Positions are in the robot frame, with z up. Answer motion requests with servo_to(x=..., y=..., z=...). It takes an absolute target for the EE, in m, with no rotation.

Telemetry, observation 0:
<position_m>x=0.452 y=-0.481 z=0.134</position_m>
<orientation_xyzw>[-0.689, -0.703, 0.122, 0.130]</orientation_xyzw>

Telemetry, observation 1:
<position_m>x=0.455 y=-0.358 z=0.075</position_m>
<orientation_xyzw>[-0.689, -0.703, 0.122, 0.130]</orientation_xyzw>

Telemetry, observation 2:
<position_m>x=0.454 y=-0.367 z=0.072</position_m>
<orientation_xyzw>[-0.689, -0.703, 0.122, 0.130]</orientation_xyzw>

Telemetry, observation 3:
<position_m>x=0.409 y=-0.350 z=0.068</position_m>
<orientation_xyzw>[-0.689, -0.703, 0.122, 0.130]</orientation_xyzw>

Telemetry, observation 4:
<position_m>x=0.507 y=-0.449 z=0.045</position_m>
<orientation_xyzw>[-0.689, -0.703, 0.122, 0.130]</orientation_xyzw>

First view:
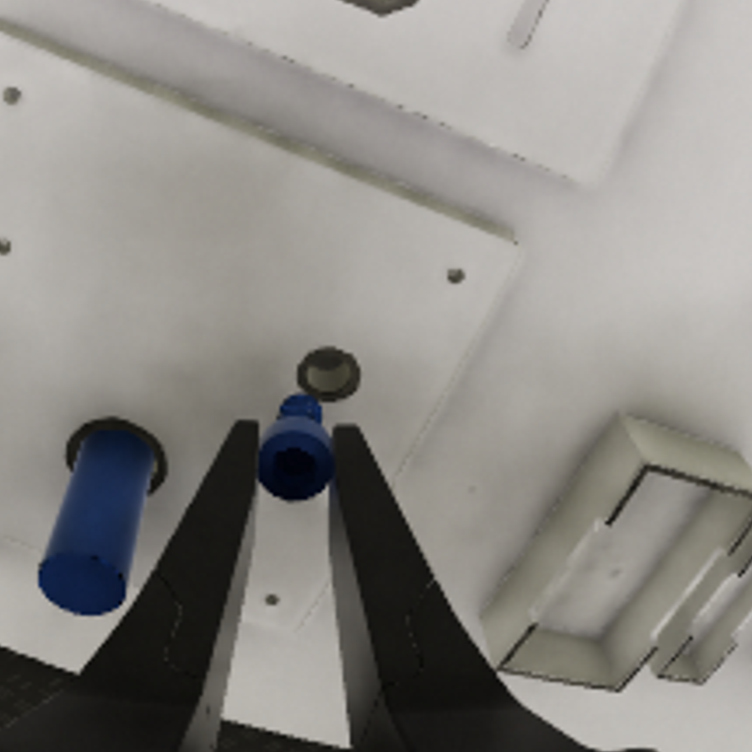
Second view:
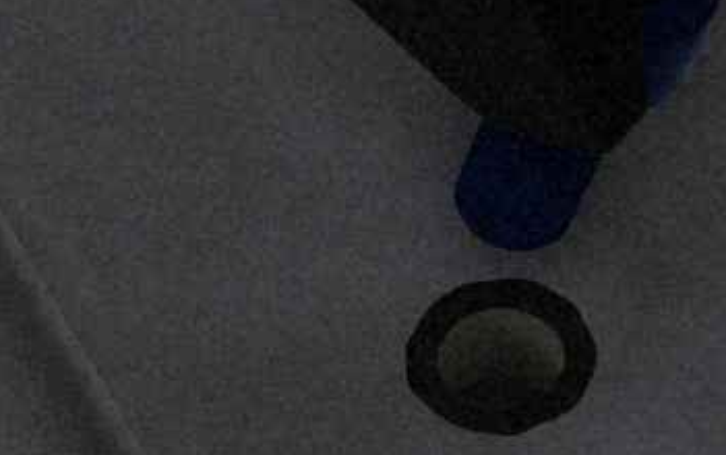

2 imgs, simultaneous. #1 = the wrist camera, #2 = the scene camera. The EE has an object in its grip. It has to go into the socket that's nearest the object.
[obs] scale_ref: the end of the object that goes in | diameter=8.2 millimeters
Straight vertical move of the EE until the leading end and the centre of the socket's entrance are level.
servo_to(x=0.507, y=-0.449, z=0.036)
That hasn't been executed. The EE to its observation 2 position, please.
servo_to(x=0.454, y=-0.367, z=0.072)
